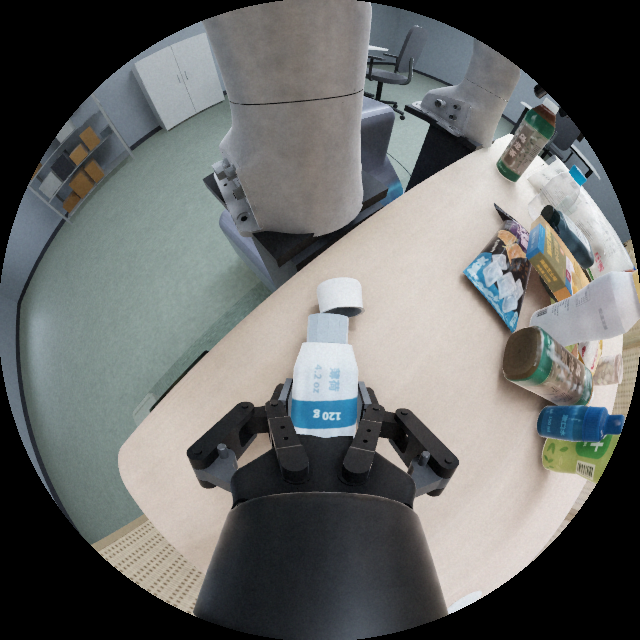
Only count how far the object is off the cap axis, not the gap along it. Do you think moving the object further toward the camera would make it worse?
Yes
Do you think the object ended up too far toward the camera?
Yes
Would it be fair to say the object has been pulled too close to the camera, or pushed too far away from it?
pulled
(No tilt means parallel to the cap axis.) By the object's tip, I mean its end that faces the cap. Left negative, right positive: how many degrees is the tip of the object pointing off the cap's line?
8°
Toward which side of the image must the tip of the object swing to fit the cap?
Left
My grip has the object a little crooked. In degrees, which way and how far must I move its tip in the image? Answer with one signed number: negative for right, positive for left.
8°
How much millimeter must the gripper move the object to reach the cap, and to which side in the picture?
11 mm to the right
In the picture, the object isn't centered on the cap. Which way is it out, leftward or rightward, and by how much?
Leftward, 11 mm
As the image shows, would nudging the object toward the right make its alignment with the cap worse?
No
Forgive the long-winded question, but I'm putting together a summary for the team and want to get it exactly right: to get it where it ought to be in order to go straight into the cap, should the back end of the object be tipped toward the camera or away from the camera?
Toward
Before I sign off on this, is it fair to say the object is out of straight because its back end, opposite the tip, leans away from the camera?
Yes
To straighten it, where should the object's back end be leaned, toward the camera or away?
It should be leaned toward the camera.
